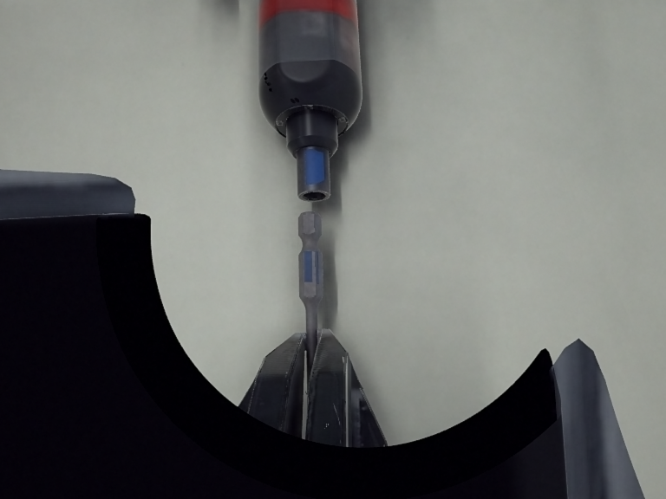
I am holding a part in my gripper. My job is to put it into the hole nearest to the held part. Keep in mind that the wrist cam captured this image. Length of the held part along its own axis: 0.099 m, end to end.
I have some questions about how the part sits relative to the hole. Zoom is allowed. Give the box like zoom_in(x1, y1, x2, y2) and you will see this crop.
zoom_in(210, 160, 400, 350)
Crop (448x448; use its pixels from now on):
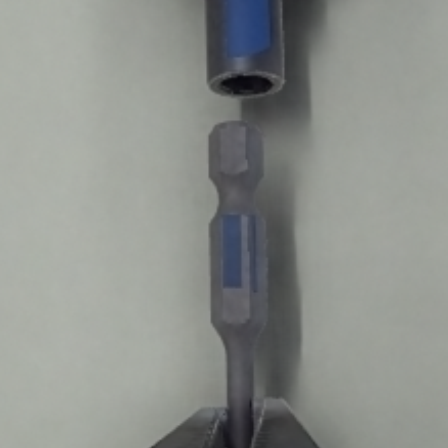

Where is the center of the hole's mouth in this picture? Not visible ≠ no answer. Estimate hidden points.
(246, 85)

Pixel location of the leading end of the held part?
(235, 126)

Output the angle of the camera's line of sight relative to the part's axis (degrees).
73

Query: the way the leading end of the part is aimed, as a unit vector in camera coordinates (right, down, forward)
[-0.03, -0.98, 0.21]

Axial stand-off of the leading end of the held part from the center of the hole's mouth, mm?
6.2 mm

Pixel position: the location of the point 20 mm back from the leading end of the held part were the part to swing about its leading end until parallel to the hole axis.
(239, 279)

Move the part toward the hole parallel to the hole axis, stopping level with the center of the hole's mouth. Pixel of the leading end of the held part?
(233, 81)

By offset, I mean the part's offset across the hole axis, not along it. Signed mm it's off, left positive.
1.6 mm

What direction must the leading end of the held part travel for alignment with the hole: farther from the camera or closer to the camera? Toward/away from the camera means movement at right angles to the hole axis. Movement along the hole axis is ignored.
farther

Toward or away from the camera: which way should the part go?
Away from the camera
